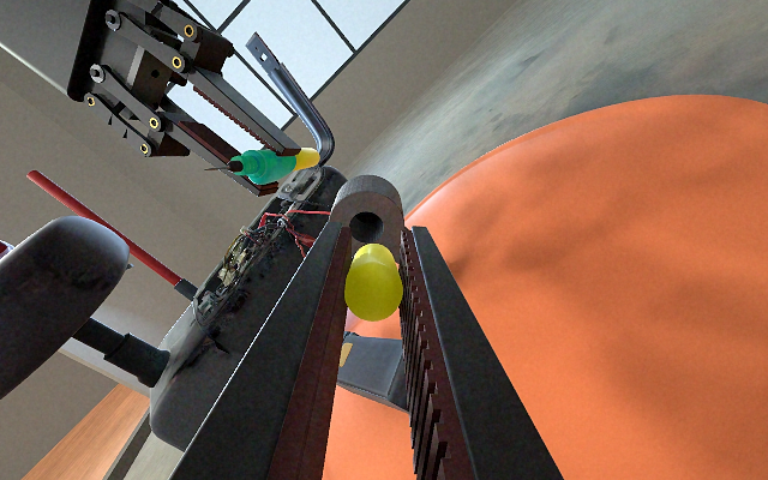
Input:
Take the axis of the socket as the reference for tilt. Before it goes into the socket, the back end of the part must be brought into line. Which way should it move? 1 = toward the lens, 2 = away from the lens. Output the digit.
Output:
2
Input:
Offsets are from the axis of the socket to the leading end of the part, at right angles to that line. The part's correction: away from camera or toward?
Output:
Away from the camera.
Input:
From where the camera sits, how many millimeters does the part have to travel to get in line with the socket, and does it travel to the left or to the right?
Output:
4.4 mm, to the left
